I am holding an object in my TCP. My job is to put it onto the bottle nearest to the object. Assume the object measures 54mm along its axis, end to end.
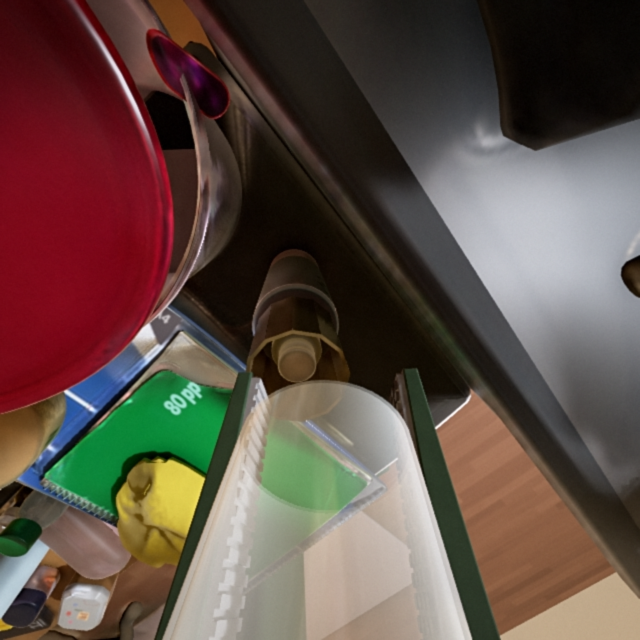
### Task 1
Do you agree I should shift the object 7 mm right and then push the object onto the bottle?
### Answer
No. That move goes the wrong way. Tilt the object's back end 7.5° right, pivoting on its leading end. Move the object 7 mm left. Then push it straight on.
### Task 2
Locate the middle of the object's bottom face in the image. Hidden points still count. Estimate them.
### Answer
[324, 452]
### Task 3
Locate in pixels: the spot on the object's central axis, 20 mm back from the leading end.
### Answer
[322, 524]
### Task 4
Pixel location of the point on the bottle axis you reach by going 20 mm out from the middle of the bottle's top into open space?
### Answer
[299, 412]
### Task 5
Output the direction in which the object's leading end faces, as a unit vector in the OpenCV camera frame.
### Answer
[0.04, -0.37, 0.93]
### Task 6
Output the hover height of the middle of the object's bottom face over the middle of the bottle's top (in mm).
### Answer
38
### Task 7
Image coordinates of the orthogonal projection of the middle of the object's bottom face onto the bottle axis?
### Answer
[300, 453]
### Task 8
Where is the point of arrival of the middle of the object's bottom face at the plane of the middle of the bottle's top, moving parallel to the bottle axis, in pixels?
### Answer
[314, 379]
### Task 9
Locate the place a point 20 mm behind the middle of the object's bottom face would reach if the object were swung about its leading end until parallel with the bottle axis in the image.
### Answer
[334, 523]
